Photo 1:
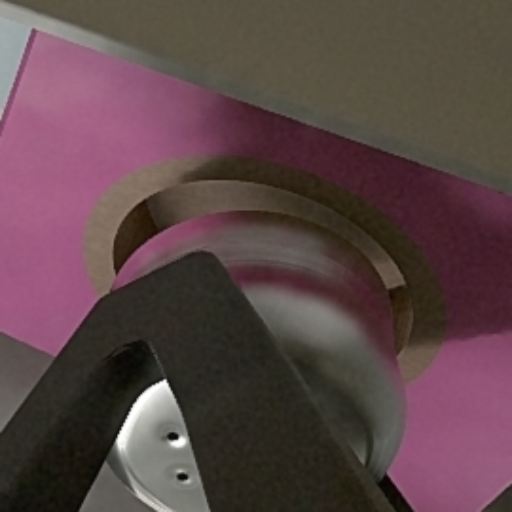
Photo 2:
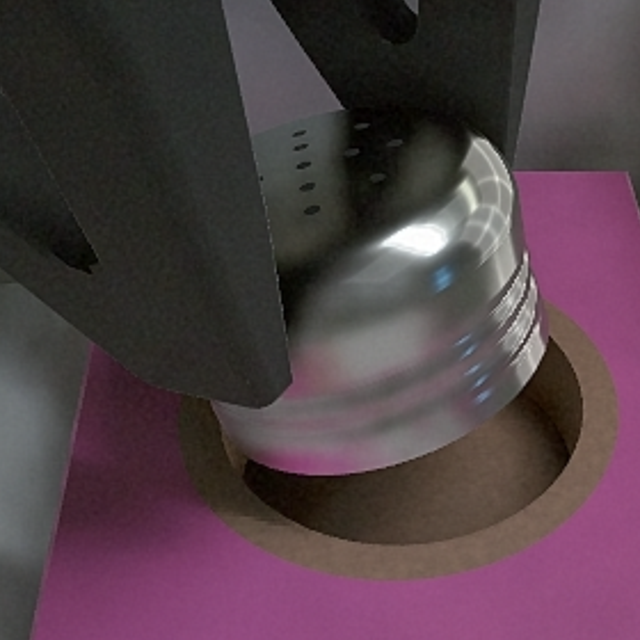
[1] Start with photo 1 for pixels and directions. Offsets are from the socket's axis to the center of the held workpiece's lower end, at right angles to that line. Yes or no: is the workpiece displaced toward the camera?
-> Yes
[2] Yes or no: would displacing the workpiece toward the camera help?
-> No
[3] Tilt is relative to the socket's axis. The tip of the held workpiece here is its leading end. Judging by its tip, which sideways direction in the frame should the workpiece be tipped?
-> Right
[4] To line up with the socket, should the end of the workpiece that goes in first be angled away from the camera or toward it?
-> toward
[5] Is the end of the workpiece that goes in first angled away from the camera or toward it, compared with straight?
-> away
